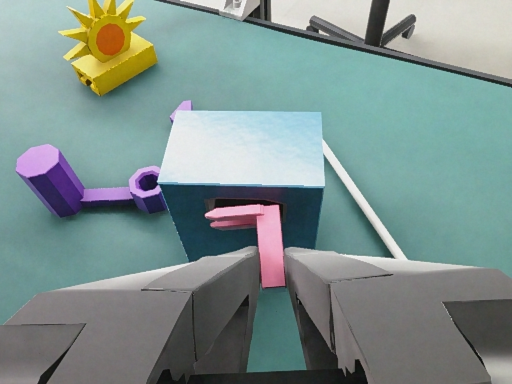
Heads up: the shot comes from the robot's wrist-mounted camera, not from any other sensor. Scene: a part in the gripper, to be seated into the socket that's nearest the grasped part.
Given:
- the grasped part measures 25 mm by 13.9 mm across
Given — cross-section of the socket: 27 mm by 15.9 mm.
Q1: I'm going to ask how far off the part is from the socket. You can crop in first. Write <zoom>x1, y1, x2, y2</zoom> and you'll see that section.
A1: <zoom>180, 150, 310, 280</zoom>
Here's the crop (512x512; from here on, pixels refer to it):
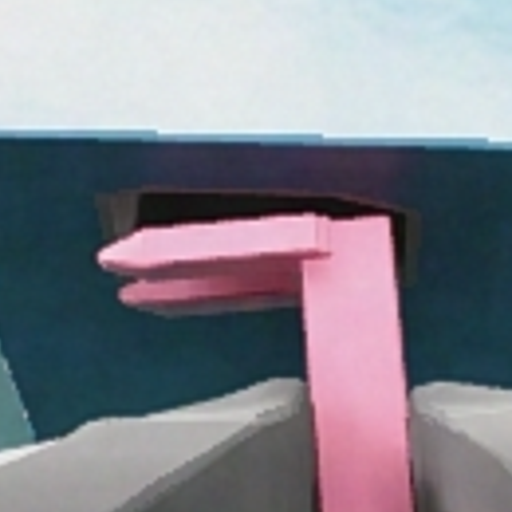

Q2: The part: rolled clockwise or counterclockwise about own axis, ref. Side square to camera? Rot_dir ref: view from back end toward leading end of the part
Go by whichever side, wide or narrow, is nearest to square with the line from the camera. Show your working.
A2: Across its leading end, its midline runs from (111, 261) to (390, 236)
Square to the camera, that would run from (109, 257) to (389, 241)
So it's rolled about 5° counterclockwise
=> counterclockwise

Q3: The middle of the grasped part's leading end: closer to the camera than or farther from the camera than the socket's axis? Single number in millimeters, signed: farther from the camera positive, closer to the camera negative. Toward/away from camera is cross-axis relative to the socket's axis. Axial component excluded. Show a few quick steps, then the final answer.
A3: Leading end at (250, 249), socket at (260, 244)
Gap along the axis ≈ 4.1 mm
Pushed straight in, it lands at (253, 211)
Its miss has a component of 32.1 px closer to the camera
Scale that way ≈ 6.12 px/mm
Offset = 32.1 / 6.12 = 5.2 mm
=> -5.2

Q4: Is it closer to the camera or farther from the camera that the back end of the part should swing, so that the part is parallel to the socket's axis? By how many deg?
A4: 12° closer

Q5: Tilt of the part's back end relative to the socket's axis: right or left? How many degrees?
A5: 8° right

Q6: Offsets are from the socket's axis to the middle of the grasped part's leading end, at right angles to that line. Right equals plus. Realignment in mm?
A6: 0.9 mm

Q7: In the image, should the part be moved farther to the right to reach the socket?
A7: Yes
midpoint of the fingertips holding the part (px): (362, 424)
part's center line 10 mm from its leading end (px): (256, 357)
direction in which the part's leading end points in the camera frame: [-0.06, -0.91, 0.41]
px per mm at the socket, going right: 10.7
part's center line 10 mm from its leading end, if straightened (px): (240, 346)
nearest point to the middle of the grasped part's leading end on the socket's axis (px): (257, 281)
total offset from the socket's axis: 5.3 mm
